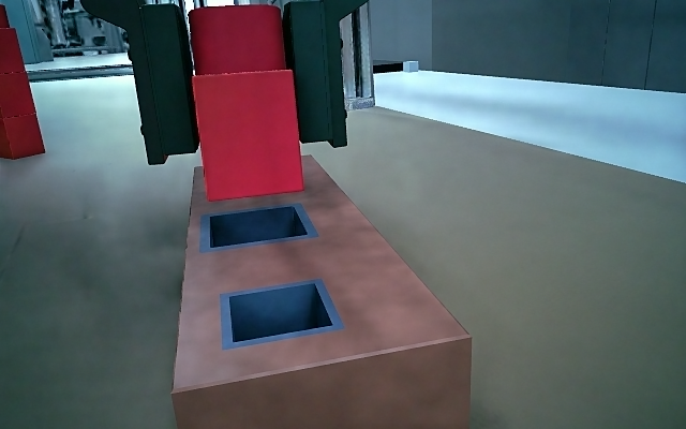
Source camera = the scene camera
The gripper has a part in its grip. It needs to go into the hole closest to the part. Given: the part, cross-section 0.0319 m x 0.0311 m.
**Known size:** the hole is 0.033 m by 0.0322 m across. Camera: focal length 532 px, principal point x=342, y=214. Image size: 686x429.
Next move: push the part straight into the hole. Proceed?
No. Tilt the part's top 8.0 deg closer to the camera, pivoting on its bottom. Shift the part 0.7 mm left. Then guide it straight in.

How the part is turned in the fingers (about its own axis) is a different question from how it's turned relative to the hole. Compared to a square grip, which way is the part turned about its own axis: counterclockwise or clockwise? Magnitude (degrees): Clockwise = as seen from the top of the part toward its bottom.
1.4 deg counterclockwise
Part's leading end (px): x=254, y=190
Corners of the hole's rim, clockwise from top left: x=209, y=216, x=293, y=206, x=308, y=234, x=210, y=248
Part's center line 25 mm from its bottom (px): x=245, y=117
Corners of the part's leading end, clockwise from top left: x=209, y=189, x=292, y=180, x=304, y=191, x=207, y=201
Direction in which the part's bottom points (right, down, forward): [0.08, 0.98, 0.19]
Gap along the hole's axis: 13.1 mm
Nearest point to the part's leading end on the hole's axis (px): x=251, y=189
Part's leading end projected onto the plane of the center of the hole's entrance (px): x=258, y=225
